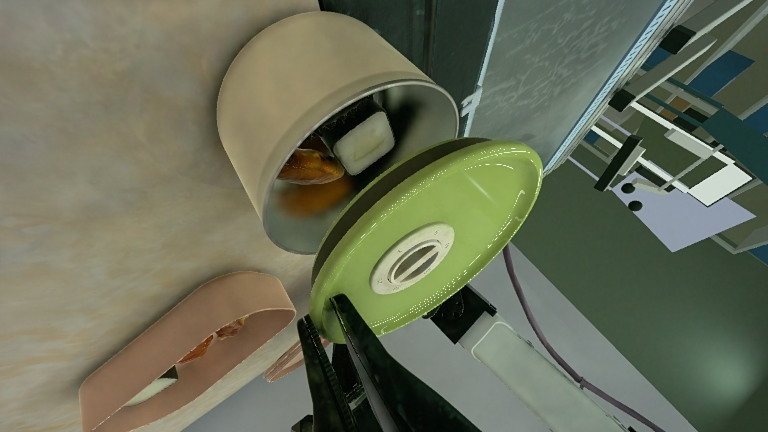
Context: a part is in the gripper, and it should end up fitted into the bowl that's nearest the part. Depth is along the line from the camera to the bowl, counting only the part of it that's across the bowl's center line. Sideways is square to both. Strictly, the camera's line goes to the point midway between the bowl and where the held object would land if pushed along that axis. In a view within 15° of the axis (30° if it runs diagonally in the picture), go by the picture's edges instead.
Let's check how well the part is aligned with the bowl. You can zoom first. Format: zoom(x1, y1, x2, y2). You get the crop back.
zoom(90, 0, 510, 420)
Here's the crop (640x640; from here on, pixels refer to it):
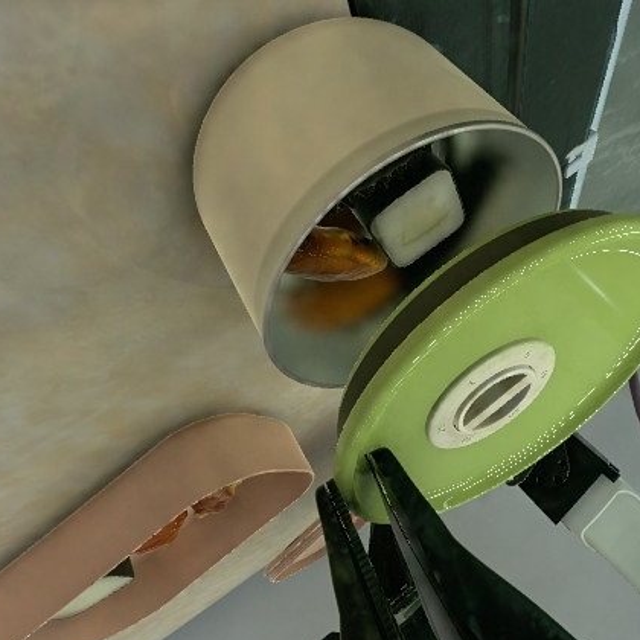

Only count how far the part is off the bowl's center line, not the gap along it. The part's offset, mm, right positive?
1.3 mm

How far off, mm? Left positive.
-1.3 mm

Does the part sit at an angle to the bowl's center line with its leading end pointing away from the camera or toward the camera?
Away

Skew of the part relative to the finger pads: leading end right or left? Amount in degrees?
1° right

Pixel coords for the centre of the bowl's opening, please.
x=429, y=282

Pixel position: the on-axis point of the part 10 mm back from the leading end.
x=520, y=386

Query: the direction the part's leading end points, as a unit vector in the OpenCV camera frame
[-0.51, -0.65, 0.56]

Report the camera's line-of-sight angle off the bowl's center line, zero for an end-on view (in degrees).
60

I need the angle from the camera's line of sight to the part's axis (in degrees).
64

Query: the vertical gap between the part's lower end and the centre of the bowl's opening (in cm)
3.85

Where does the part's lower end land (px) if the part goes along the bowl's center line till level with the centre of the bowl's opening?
x=432, y=280

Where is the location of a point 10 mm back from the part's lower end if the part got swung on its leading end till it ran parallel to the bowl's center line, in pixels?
x=521, y=387
